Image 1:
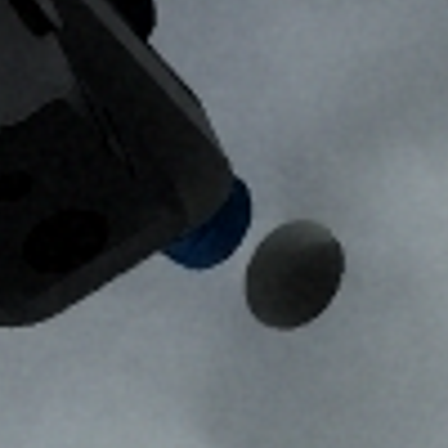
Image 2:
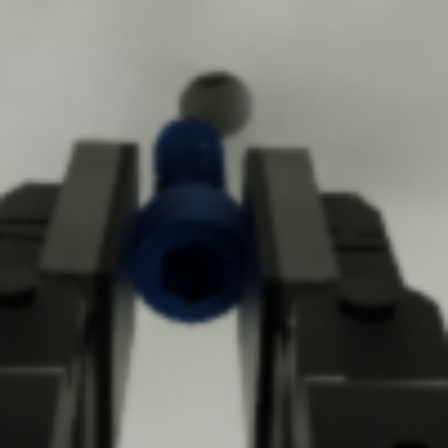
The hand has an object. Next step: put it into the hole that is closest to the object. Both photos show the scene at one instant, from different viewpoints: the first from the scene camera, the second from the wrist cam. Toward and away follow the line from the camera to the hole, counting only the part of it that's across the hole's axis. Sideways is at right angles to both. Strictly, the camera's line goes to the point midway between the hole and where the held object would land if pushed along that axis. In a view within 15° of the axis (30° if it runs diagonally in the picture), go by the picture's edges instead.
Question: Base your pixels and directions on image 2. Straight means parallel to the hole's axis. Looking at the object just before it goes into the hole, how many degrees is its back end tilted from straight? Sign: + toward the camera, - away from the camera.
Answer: +3°

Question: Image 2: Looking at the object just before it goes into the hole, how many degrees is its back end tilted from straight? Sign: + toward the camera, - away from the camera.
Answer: +3°

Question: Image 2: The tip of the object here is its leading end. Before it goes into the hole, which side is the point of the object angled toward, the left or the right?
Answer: It's angled toward the right.

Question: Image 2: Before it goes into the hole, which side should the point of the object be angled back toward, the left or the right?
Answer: It should be angled back toward the left.

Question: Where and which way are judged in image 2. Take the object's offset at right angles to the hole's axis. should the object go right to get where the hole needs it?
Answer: yes

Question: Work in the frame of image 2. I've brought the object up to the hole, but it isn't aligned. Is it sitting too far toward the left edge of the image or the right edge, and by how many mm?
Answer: The left edge, 4.1 mm

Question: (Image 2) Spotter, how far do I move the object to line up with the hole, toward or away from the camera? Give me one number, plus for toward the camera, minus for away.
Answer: +1.0 mm

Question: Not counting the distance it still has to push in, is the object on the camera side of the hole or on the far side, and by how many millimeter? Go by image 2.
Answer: On the far side, 1.0 mm.
